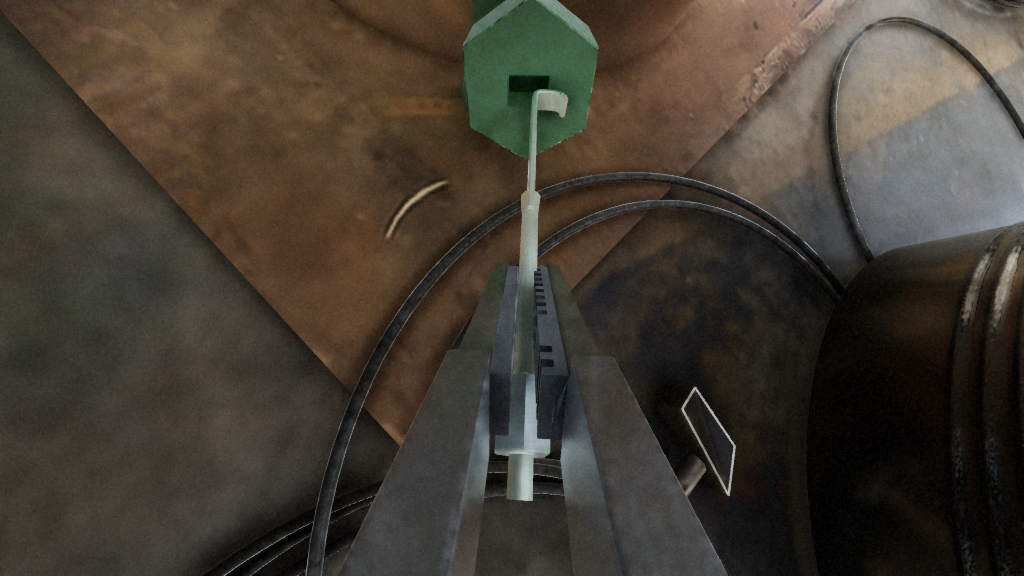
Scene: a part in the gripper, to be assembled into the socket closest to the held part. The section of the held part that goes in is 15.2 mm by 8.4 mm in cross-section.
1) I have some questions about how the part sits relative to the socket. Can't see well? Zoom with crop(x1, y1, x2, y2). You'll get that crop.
crop(500, 40, 650, 190)
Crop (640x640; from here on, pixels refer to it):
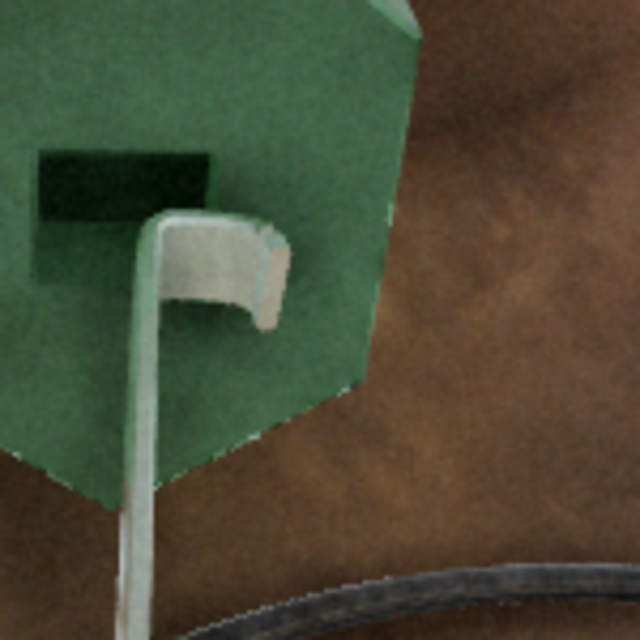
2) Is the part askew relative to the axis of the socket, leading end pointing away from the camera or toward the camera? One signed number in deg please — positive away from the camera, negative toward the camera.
-9
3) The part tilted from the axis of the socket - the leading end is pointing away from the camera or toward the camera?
Toward
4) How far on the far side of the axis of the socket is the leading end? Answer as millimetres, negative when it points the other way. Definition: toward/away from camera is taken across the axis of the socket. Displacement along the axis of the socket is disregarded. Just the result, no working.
2
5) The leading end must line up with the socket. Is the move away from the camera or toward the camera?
Toward
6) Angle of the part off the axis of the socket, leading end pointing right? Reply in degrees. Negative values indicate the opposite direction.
2
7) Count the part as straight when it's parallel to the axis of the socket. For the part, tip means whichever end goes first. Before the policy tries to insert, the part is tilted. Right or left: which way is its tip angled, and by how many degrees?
Right, 2 degrees
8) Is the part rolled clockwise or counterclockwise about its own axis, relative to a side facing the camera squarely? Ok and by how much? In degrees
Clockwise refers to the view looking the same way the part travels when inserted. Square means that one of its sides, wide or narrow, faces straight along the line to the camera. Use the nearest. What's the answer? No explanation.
9 degrees clockwise
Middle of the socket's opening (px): (122, 220)
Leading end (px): (208, 251)
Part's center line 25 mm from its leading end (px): (209, 395)
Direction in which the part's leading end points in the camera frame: [0.06, -0.85, 0.53]
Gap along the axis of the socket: 5 mm
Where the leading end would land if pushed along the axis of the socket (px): (207, 235)
